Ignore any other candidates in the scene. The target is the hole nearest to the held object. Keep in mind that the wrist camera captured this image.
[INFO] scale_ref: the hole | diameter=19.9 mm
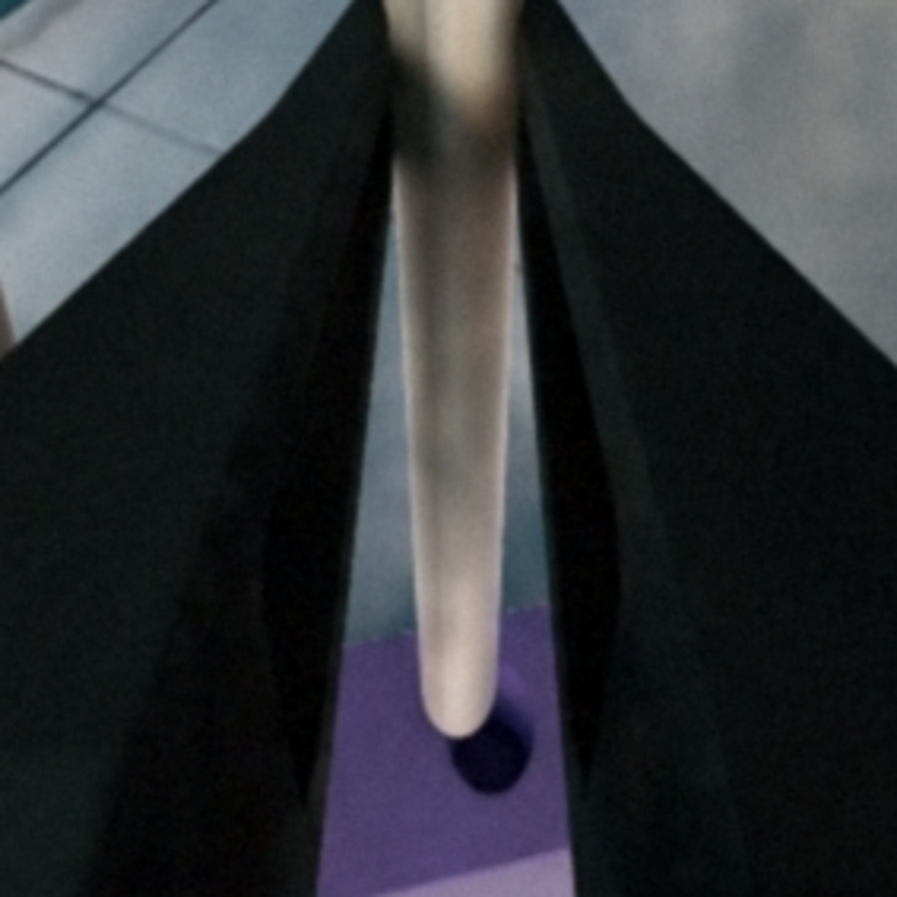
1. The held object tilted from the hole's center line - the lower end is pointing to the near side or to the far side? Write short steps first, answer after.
If it were straight, the held object would be seen about 22° from end-on
It's seen about 15° from end-on
Its rear end leans 22 - 15 = 7° to the near side, so its lower end points to the far side
So: Far side

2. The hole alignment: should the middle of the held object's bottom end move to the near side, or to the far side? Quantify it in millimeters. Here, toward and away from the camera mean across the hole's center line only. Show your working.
Lower end at (458, 678), hole at (490, 723)
Gap along the axis ≈ 24.9 mm
Pushed straight in, it lands at (460, 744)
Its miss has a component of 19.4 px to the near side
Scale that way ≈ 6.87 px/mm
Offset = 19.4 / 6.87 = 2.8 mm
So: 2.8 mm to the far side

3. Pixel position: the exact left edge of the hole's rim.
(445, 725)

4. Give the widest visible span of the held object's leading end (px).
112

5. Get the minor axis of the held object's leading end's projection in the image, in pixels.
75

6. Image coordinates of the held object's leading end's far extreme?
(459, 624)

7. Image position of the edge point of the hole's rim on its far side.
(489, 659)

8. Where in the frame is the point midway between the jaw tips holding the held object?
(456, 8)

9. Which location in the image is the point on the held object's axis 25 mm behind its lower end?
(458, 626)
